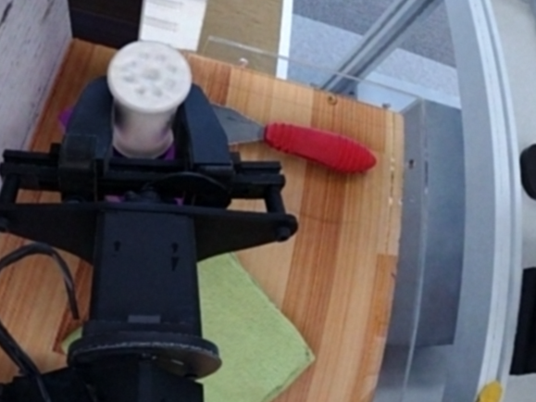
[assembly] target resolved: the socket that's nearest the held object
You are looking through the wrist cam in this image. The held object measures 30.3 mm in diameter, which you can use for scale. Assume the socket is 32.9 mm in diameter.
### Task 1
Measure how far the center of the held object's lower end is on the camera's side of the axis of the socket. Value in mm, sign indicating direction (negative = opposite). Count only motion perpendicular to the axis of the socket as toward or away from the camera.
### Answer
2

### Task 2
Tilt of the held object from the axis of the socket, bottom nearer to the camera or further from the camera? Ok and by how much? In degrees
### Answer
nearer, 4°

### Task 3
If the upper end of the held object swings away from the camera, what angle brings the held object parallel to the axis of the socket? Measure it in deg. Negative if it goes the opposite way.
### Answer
-4

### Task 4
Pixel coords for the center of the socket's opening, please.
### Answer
[140, 136]

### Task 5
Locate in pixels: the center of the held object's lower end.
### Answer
[141, 130]

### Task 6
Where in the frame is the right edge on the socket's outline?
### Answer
[172, 143]

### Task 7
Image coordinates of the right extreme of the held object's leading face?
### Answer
[173, 136]

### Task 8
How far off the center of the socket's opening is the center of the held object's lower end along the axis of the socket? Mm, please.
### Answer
16 mm

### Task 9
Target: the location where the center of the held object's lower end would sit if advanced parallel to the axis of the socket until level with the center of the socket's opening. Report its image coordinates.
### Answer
[139, 140]

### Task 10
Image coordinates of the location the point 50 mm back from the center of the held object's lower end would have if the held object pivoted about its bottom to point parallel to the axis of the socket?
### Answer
[151, 83]
